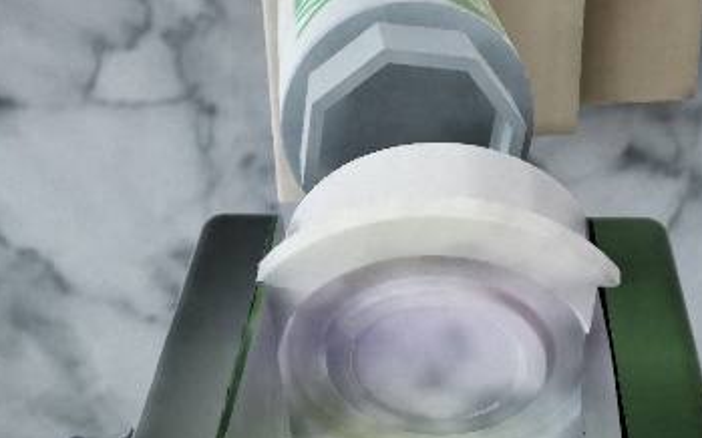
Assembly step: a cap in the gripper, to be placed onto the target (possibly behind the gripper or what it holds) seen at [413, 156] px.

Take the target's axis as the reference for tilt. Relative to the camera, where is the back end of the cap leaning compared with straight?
Away from the camera
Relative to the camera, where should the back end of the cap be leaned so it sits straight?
Toward the camera
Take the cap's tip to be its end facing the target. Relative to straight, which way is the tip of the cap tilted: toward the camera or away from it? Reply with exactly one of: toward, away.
toward
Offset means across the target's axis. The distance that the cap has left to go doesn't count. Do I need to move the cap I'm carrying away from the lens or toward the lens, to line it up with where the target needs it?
I need to move it toward the lens.
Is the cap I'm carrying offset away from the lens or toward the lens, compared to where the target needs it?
It's offset away from the lens.
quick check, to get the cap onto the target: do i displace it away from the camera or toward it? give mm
toward the camera, 3 mm
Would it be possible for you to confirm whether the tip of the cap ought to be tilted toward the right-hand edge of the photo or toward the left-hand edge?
It ought to be tilted toward the left-hand edge.
